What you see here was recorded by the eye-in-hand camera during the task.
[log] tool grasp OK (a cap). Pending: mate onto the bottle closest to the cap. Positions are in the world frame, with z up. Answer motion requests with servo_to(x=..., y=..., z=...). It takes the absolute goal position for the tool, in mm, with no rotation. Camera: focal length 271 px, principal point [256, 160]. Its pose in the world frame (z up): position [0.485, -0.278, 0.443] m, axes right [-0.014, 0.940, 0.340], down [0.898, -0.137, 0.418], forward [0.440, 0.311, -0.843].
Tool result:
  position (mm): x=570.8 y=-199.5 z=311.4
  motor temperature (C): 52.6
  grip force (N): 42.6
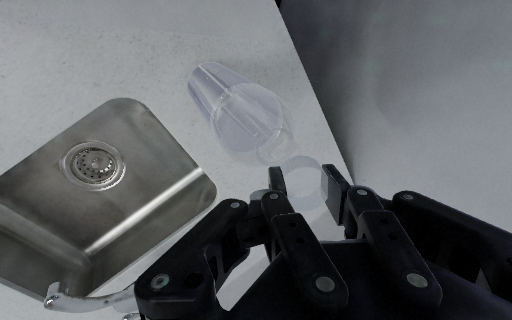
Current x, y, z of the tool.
x=570.8 y=-199.5 z=311.4

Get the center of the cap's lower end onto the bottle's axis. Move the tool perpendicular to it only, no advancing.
servo_to(x=569.6, y=-196.6, z=311.4)

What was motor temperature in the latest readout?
52.6 C
